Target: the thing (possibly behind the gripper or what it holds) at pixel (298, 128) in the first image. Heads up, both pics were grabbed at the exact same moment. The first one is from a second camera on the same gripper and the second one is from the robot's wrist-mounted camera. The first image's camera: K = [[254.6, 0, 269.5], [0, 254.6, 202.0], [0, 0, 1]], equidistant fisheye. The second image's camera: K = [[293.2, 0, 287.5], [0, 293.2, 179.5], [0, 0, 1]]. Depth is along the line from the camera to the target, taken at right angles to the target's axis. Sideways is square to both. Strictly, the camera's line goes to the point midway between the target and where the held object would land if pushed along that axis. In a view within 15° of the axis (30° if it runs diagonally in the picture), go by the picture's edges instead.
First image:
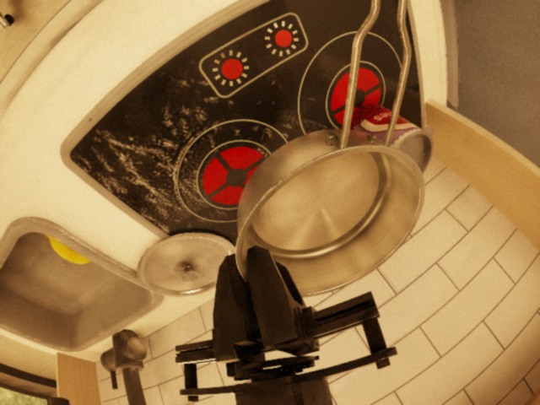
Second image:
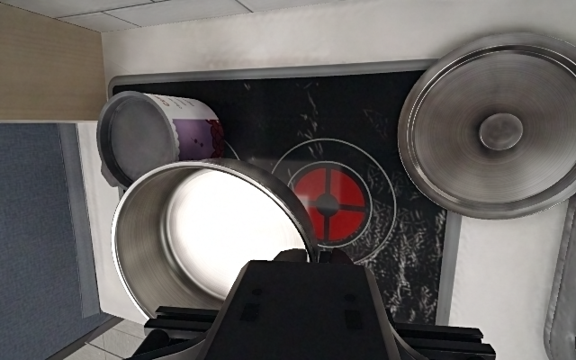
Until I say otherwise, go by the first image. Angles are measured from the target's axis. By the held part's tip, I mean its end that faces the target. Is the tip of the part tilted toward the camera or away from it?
away

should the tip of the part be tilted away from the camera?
no

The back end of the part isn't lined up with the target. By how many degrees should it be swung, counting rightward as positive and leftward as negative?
+5°

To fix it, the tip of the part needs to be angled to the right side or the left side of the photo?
It needs to be angled to the left side.

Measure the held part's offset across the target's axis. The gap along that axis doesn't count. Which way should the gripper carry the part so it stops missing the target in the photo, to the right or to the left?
It should carry it to the right.
